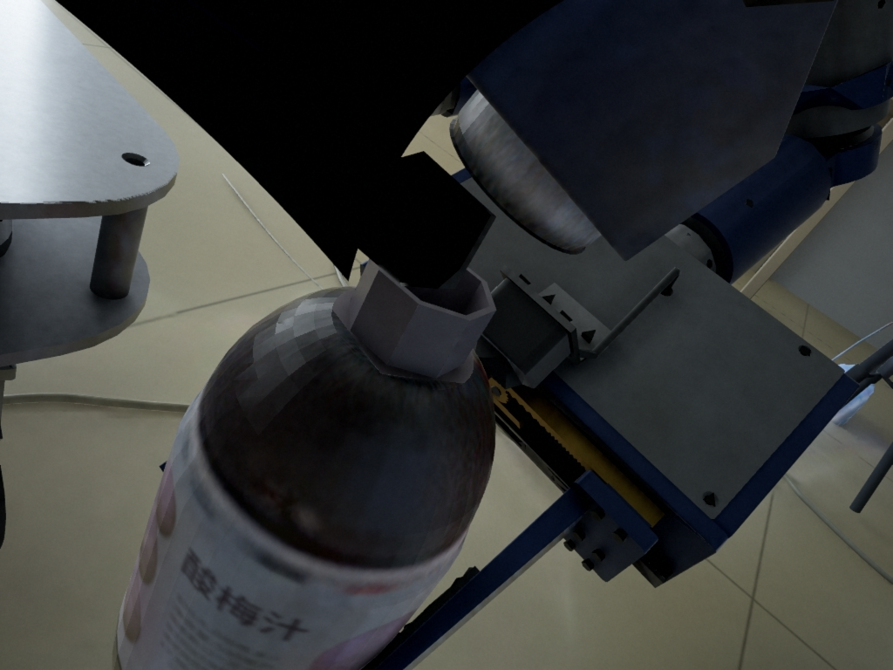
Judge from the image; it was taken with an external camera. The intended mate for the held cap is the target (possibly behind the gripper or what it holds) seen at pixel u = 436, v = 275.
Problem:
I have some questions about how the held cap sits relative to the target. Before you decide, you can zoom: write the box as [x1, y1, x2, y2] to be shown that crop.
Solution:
[310, 30, 720, 440]
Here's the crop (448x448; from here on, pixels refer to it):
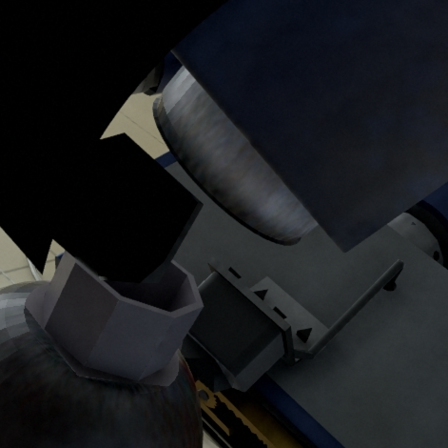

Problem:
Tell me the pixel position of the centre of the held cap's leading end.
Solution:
[230, 168]

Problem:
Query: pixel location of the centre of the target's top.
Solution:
[138, 268]

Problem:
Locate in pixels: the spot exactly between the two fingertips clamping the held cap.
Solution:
[335, 86]

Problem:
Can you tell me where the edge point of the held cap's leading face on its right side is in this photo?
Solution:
[301, 235]

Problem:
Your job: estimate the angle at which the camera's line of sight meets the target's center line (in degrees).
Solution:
64°

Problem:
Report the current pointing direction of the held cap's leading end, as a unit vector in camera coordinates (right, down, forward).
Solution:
[-0.62, 0.58, 0.54]

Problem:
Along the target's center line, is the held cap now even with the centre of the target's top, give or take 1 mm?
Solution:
No

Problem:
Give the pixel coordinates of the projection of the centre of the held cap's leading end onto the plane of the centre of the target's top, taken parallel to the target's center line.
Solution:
[163, 285]

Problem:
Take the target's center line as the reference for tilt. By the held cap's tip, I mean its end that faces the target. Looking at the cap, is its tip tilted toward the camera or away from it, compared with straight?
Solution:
away

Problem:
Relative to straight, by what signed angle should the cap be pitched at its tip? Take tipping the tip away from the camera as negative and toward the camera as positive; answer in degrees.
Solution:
+4°

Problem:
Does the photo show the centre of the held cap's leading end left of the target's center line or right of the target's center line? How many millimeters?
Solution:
Right, 5.3 mm

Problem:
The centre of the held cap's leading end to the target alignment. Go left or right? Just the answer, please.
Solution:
Left

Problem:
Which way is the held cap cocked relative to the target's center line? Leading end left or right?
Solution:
Left

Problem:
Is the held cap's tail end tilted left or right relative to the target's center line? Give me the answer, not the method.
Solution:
Right

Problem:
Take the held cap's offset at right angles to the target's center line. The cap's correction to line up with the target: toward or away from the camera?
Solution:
Away

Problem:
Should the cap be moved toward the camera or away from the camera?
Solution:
away from the camera

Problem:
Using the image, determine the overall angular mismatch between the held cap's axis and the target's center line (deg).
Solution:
14°
